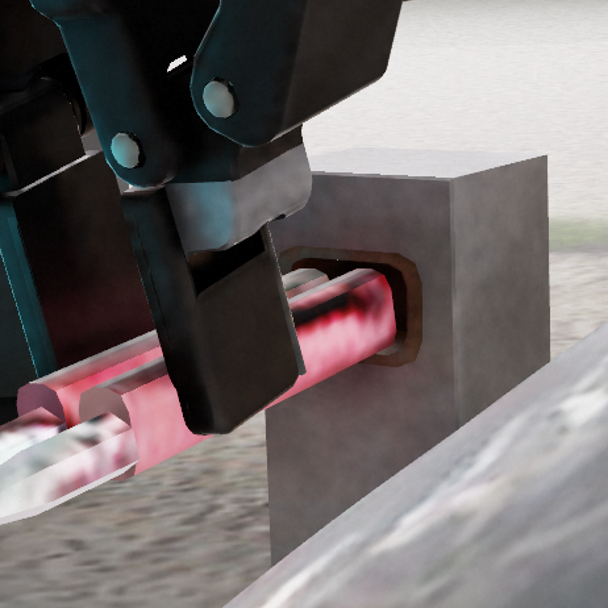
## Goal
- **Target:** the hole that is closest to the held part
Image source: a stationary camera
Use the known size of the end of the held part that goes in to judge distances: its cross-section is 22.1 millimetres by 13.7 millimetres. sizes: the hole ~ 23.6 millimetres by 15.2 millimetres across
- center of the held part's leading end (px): [341, 308]
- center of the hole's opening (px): [346, 305]
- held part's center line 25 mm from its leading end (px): [246, 353]
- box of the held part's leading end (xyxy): [287, 268, 397, 349]
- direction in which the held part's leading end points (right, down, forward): [0.62, -0.27, 0.73]
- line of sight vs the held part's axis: 41°
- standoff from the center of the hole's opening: 1.9 mm
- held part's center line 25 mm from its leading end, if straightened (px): [251, 337]
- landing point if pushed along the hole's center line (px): [348, 306]

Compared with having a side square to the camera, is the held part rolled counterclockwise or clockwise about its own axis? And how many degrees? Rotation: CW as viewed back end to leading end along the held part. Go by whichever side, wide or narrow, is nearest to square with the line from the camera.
20° clockwise

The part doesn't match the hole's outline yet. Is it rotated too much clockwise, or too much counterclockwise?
It's rotated too much counterclockwise.

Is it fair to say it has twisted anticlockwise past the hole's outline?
Yes

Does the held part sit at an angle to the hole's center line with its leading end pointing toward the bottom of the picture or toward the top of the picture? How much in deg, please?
5° up

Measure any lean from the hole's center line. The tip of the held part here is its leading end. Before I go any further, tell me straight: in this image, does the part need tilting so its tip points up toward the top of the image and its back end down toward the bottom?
No

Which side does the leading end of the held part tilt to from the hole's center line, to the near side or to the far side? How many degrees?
5° to the near side

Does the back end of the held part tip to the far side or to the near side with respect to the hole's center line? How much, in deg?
5° to the far side
